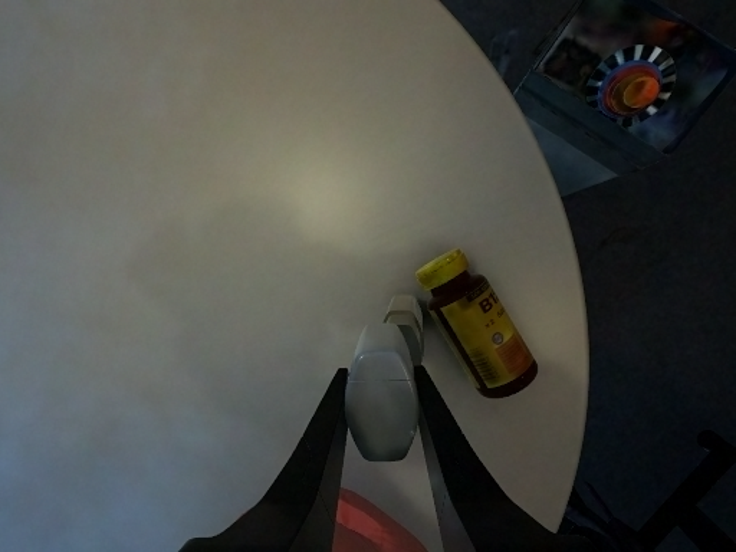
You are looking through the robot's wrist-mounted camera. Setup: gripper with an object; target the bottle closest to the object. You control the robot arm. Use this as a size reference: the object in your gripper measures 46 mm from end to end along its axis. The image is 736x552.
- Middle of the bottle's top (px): [400, 359]
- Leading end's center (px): [382, 366]
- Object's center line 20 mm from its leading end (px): [382, 381]
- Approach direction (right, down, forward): [0.13, -0.10, 0.99]
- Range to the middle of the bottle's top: 20.3 cm
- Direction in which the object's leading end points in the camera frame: [0.05, -0.10, 0.99]
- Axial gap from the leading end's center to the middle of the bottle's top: 19.5 mm
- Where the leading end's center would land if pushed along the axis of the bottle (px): [385, 353]
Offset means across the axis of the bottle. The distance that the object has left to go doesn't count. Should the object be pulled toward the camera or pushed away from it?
pushed
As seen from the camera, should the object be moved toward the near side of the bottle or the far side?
far
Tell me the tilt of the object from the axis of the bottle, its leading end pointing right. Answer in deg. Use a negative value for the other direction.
-4
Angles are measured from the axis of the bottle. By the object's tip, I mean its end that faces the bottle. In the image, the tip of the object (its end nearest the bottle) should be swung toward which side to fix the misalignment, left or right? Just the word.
right
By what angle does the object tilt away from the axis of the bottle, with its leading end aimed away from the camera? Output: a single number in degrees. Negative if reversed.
1
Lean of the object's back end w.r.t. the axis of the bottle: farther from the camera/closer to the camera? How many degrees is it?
1° closer
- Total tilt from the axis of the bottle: 5°
